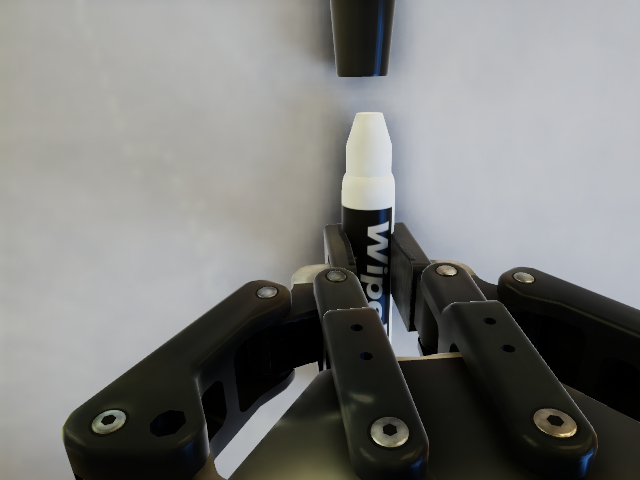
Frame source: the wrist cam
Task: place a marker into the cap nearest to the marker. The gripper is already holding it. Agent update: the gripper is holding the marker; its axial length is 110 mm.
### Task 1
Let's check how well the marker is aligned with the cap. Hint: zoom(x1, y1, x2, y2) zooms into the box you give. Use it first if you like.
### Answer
zoom(260, 50, 490, 280)
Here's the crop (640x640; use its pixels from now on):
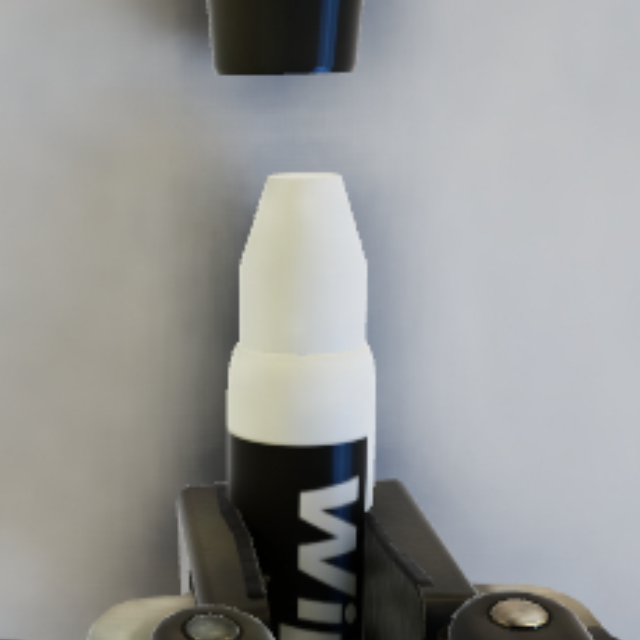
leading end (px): [304, 175]
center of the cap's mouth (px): [284, 69]
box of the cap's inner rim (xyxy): [216, 67, 353, 71]
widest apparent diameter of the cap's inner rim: 137 px
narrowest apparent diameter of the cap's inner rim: 4 px
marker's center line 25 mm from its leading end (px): [300, 396]
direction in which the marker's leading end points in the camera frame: [-0.02, -0.95, -0.32]
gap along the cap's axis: 11.2 mm
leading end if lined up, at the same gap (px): [283, 176]
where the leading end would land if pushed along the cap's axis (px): [305, 68]
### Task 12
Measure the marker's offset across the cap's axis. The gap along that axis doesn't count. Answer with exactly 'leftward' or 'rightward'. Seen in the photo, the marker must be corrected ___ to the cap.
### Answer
leftward
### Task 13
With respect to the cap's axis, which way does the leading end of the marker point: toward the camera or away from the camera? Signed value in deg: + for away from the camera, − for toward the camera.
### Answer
2
